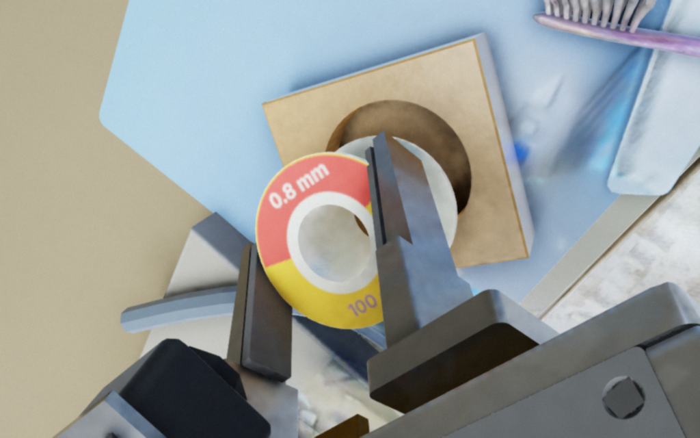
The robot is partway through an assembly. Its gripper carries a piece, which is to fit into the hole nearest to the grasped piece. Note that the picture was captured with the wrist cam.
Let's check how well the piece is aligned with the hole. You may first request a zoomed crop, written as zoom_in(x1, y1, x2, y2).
zoom_in(170, 20, 550, 400)
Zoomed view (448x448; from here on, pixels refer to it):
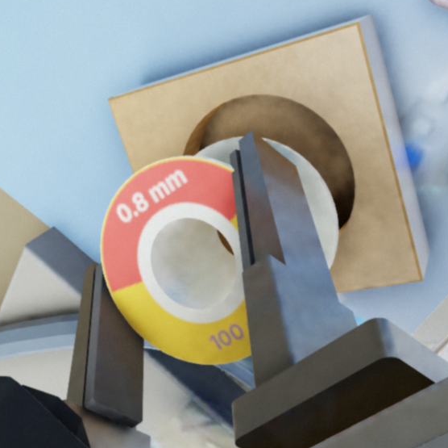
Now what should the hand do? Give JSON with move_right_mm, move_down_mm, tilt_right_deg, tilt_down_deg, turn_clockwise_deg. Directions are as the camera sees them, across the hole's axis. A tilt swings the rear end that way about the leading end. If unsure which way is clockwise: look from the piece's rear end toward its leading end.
{"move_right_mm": 1.8, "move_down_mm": -10.3, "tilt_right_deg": 3, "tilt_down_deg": 6, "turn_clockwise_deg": 0}
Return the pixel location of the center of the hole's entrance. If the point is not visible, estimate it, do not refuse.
(264, 184)
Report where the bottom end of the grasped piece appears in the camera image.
(250, 225)
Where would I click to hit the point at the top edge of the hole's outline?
(266, 94)
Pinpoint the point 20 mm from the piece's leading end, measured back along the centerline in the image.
(222, 244)
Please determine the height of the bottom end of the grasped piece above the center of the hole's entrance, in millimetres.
6.2
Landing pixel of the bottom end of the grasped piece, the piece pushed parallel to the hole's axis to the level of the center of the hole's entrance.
(257, 218)
